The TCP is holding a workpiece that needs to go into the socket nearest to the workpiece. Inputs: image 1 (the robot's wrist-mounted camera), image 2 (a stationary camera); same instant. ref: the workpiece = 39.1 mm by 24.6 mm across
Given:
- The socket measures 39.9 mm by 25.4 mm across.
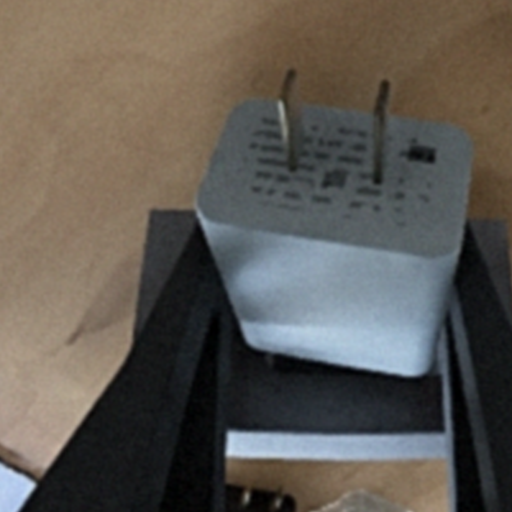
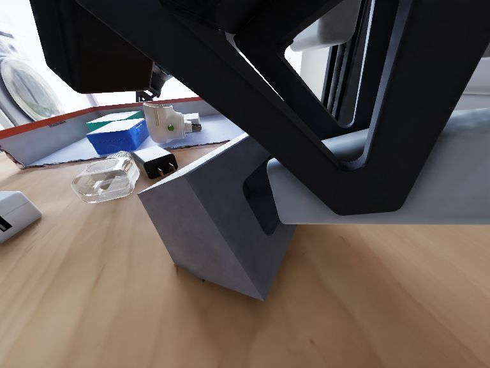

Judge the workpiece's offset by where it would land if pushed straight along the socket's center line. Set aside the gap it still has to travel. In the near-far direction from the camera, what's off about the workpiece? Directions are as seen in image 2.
It's too far from the camera.
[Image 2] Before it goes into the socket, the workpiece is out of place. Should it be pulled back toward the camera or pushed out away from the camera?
Pulled back
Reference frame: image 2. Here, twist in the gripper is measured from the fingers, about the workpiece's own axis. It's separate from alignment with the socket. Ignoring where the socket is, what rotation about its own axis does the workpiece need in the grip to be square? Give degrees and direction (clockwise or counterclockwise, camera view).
10.5° counterclockwise
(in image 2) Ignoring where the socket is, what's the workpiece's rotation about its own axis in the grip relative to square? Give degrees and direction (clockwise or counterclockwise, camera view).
10.5° clockwise
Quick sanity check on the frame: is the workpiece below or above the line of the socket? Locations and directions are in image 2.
Above
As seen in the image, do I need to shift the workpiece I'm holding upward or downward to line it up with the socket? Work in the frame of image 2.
downward
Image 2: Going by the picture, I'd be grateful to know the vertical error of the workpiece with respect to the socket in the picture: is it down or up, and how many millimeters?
Up, 1.7 mm
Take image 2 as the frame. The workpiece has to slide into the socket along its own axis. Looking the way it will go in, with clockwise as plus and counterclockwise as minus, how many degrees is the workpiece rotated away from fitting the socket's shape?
+11.5°
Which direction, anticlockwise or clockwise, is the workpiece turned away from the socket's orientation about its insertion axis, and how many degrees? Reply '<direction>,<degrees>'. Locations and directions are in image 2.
clockwise,11.5
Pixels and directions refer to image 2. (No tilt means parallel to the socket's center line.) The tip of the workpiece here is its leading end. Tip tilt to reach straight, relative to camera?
6.7° away from the camera.
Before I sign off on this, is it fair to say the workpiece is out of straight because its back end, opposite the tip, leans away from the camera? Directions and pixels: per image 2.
Yes
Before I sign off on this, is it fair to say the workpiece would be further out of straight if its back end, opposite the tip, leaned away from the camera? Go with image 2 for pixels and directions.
Yes
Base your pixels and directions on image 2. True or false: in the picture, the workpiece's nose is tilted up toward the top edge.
True
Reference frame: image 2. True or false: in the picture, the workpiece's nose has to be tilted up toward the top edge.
False
